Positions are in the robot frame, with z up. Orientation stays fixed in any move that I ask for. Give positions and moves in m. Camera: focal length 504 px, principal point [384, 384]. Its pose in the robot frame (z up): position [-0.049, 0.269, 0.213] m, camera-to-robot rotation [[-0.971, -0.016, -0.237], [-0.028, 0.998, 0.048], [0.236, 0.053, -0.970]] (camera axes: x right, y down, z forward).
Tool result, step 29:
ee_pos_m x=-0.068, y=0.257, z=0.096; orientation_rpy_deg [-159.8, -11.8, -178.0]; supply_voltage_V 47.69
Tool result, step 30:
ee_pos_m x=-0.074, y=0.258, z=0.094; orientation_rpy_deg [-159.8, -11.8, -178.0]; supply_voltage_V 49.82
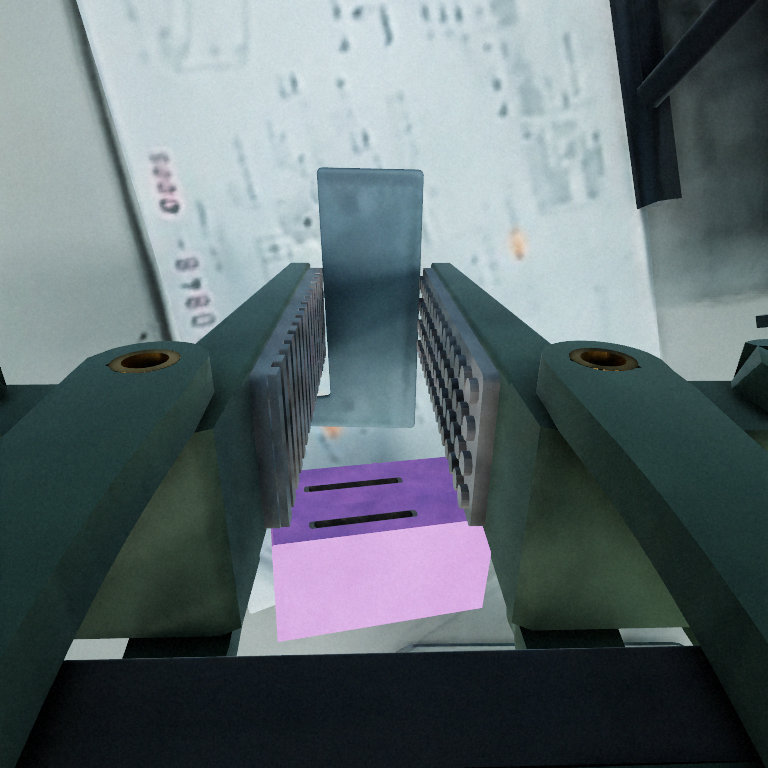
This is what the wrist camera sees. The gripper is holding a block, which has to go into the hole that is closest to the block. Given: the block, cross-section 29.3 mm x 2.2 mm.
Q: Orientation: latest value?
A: [-159.8, -11.8, -178.0]
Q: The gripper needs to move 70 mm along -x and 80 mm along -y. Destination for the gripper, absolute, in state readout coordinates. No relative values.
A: x=-0.144, y=0.178, z=0.094
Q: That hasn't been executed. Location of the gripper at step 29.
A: x=-0.068, y=0.257, z=0.096
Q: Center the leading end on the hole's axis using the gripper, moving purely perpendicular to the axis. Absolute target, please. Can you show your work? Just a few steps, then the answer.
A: Now at x=-0.074, y=0.258, z=0.094
Move by x=-0.002, y=-0.001, z=-0.001
x: -0.074 - 0.002 = -0.076
y: 0.258 - 0.001 = 0.257
z: 0.094 - 0.001 = 0.093
Answer: x=-0.076, y=0.257, z=0.093
